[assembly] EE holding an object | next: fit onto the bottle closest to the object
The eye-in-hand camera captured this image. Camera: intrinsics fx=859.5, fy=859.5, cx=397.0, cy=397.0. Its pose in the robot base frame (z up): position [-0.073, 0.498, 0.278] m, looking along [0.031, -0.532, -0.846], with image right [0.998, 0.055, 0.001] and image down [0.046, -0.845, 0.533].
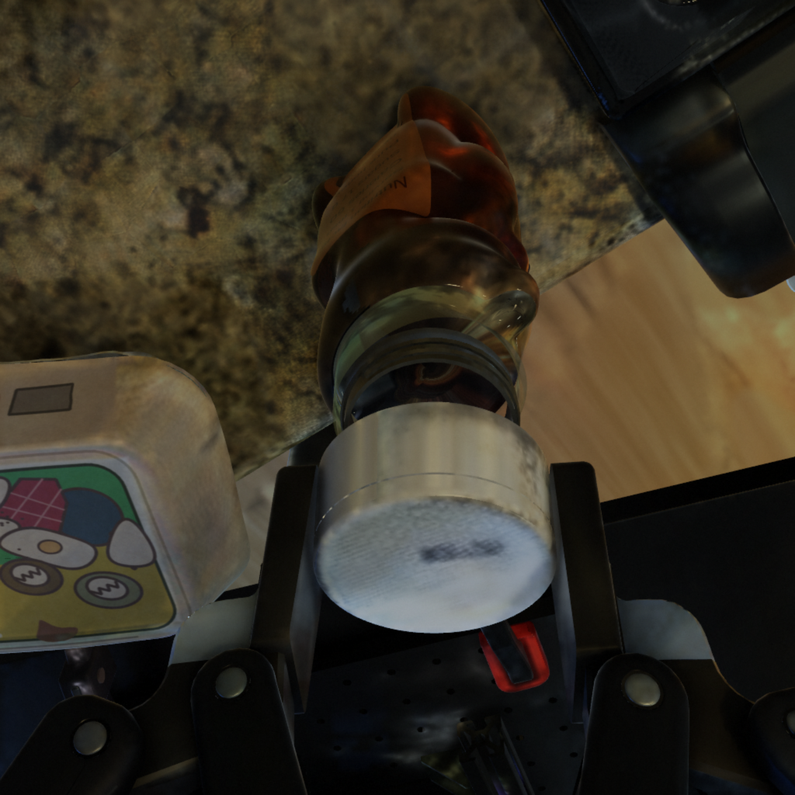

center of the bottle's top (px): (430, 434)
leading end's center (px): (432, 481)
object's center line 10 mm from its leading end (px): (433, 527)
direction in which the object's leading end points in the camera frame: [0.01, -0.70, 0.71]
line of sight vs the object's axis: 50°
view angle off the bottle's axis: 35°
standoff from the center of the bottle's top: 12.7 mm
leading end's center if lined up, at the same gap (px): (433, 474)
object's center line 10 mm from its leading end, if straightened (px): (434, 518)
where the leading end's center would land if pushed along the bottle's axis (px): (430, 441)
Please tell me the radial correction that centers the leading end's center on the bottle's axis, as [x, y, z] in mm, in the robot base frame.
[-0.1, 1.6, 0.0]
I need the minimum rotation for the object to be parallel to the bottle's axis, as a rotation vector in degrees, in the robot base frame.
[-13, 0, 0]
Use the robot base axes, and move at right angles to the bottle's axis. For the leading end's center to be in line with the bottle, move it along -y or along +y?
+y
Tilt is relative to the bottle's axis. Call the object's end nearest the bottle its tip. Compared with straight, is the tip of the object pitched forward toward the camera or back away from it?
The tip is pitched forward toward the camera.
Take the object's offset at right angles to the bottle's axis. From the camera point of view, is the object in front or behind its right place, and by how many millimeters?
Behind, 1.6 mm
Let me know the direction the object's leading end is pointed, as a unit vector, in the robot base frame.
[0.00, 0.22, -0.98]
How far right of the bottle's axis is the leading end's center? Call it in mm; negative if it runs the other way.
-0.1
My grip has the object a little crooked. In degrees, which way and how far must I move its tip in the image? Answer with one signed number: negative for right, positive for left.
2°
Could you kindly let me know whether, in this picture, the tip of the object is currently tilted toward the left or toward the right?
The tip is tilted toward the right.
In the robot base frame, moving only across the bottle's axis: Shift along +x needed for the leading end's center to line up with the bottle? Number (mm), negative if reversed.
-0.1
